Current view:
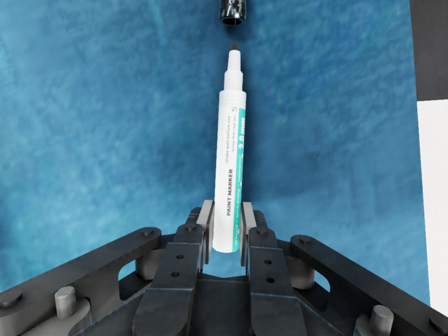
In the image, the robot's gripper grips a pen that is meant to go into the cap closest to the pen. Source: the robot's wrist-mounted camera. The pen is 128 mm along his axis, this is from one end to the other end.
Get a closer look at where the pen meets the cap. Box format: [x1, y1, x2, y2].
[190, 0, 310, 120]
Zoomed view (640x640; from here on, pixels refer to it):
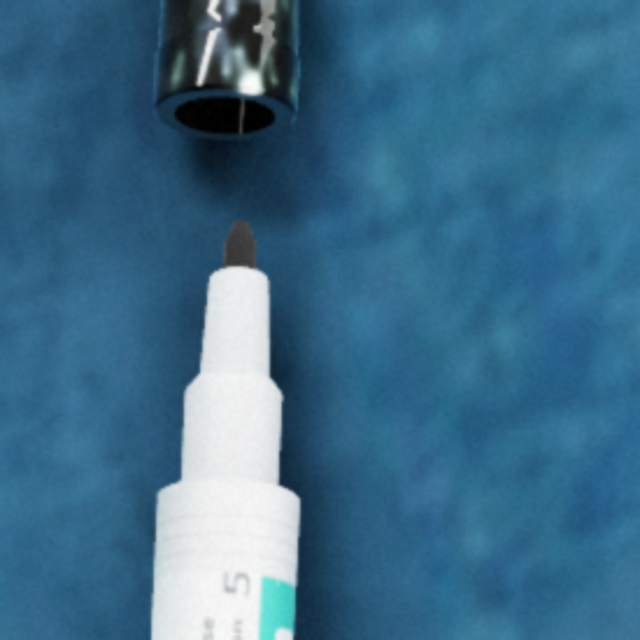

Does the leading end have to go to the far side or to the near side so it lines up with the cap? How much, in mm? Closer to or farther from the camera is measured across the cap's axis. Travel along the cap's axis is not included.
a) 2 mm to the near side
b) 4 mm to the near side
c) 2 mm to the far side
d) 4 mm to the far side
c

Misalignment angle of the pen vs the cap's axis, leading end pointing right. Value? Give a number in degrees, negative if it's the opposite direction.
0

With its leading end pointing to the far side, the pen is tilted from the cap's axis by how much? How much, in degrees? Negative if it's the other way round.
11

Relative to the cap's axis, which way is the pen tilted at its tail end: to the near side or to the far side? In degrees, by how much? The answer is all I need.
Near side, 11°
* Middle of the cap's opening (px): [224, 116]
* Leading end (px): [241, 222]
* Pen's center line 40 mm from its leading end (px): [225, 573]
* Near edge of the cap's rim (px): [225, 96]
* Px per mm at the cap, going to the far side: 3.2
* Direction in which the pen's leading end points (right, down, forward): [0.05, -1.00, -0.02]
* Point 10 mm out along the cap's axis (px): [220, 211]
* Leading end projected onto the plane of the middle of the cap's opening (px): [247, 110]
